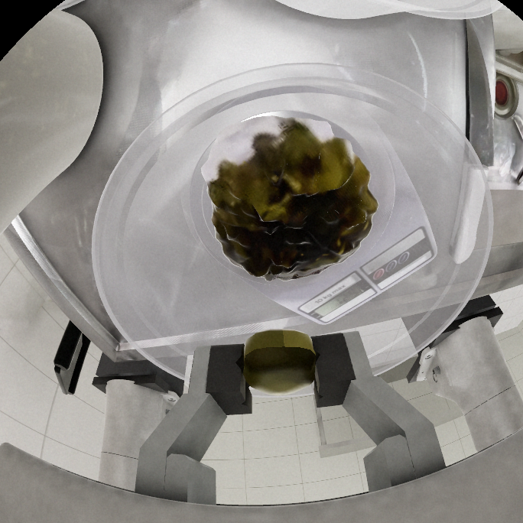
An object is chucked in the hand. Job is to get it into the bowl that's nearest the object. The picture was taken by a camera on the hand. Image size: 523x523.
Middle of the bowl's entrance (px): (312, 317)
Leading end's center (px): (277, 352)
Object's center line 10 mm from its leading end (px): (279, 380)
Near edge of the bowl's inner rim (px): (285, 78)
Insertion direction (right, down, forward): [-0.10, -0.71, 0.70]
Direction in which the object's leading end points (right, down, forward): [-0.07, -0.70, 0.71]
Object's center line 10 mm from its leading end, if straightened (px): (280, 380)
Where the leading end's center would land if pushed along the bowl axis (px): (274, 318)

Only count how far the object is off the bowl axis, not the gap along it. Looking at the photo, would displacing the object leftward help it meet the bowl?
No

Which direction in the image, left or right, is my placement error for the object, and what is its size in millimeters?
Left, 13 mm

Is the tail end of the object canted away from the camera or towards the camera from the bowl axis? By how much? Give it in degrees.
Towards, 1°

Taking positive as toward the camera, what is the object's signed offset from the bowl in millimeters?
+3 mm

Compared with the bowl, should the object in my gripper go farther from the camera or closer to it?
It should go farther from the camera.
